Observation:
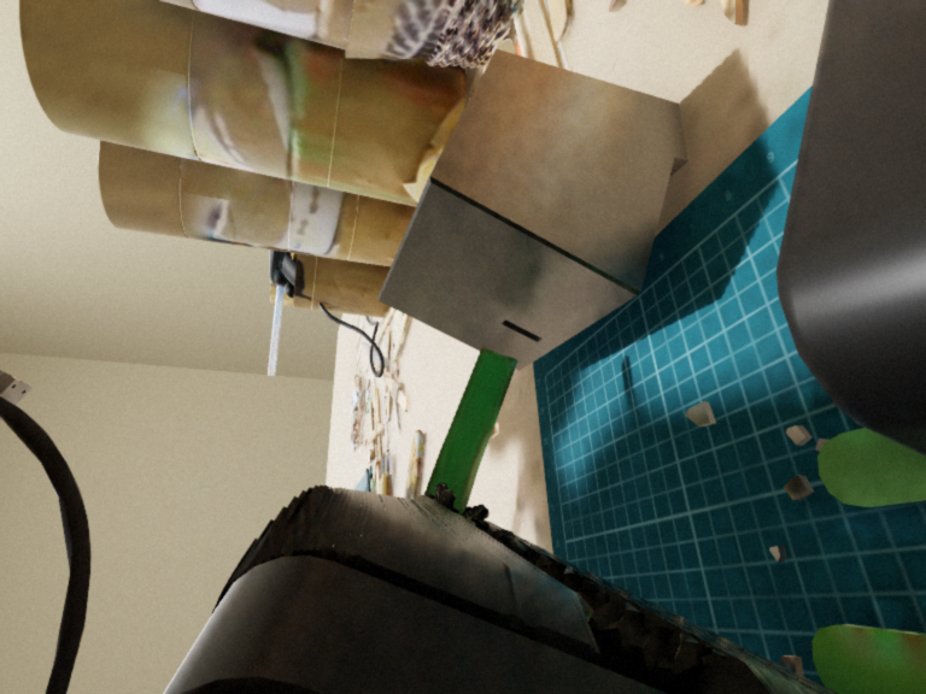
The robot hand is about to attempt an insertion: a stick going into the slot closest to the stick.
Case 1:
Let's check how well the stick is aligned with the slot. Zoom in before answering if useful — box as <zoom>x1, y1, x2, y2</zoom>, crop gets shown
<zoom>360, 280, 590, 510</zoom>
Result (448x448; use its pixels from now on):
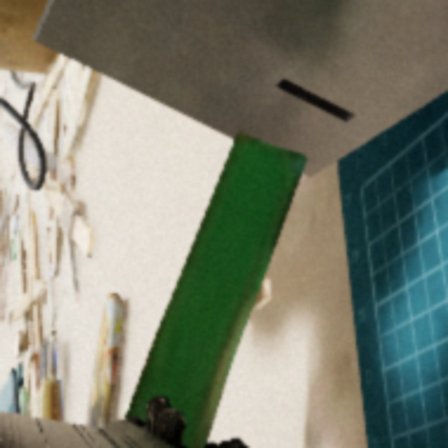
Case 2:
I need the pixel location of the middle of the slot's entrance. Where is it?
[315, 100]
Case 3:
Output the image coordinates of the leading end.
[272, 144]
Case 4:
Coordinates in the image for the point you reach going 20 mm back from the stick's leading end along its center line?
[218, 289]
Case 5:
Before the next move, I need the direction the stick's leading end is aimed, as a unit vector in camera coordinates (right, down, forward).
[0.35, -0.85, 0.40]
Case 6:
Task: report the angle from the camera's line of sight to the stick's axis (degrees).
66
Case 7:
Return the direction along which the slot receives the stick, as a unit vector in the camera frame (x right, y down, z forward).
[0.34, -0.84, 0.41]
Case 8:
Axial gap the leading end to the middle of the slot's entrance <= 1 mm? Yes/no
No
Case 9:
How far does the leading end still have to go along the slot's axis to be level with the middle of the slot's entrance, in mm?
7 mm
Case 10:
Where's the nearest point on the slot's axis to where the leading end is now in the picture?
[299, 146]
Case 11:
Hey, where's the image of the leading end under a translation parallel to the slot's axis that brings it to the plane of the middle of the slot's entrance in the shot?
[289, 99]
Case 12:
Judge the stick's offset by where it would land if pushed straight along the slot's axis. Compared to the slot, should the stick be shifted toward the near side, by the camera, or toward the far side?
Toward the near side, 2 mm.
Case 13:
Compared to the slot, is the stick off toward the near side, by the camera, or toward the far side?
Toward the far side, 2 mm.
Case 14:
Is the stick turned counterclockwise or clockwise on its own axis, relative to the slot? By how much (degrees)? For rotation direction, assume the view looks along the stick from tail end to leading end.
11 degrees counterclockwise
